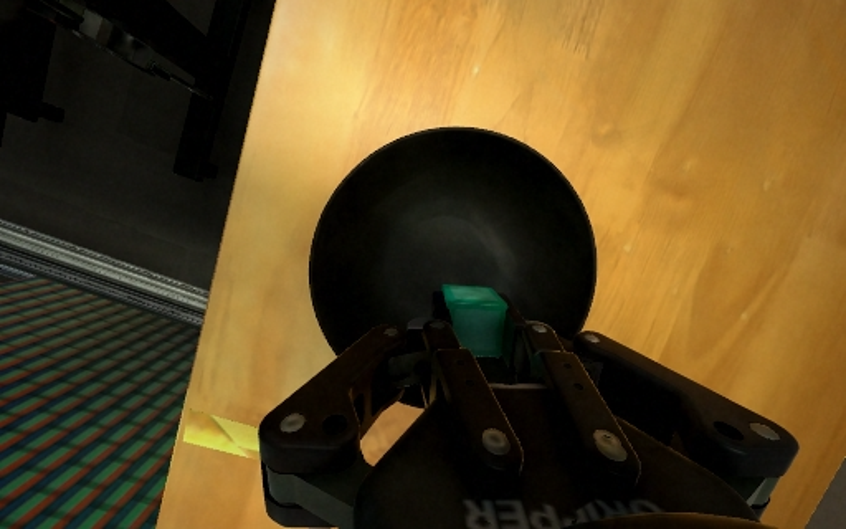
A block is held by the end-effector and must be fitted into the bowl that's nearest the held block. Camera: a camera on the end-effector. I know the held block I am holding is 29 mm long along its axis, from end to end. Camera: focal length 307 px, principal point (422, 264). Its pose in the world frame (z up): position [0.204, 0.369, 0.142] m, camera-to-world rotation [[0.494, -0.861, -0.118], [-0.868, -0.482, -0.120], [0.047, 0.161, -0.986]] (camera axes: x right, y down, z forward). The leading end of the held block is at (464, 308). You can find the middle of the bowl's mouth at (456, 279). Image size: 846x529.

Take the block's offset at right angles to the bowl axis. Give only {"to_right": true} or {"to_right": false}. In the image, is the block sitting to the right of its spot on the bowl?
{"to_right": true}
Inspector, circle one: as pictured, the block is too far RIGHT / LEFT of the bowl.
Right
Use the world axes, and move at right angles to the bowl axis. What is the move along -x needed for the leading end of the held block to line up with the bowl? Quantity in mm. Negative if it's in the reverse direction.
-10.9
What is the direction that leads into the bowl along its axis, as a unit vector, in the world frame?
[0.00, 0.00, -1.00]
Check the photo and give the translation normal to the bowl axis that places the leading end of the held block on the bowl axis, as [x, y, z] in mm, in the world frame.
[10.9, 10.0, 0.0]
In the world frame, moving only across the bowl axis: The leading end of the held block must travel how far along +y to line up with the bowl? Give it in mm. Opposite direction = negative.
10.0
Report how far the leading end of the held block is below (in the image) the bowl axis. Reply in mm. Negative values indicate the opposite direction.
14.4
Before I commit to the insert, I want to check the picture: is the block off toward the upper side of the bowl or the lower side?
It's off toward the lower side in the picture.
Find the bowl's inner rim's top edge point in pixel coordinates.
(458, 130)
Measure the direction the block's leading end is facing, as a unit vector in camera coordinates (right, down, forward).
[-0.05, -0.20, 0.98]
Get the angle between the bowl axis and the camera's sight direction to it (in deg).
15°
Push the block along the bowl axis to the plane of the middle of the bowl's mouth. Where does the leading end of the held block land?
(461, 303)
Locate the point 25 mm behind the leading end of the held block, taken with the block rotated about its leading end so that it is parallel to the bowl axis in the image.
(473, 324)
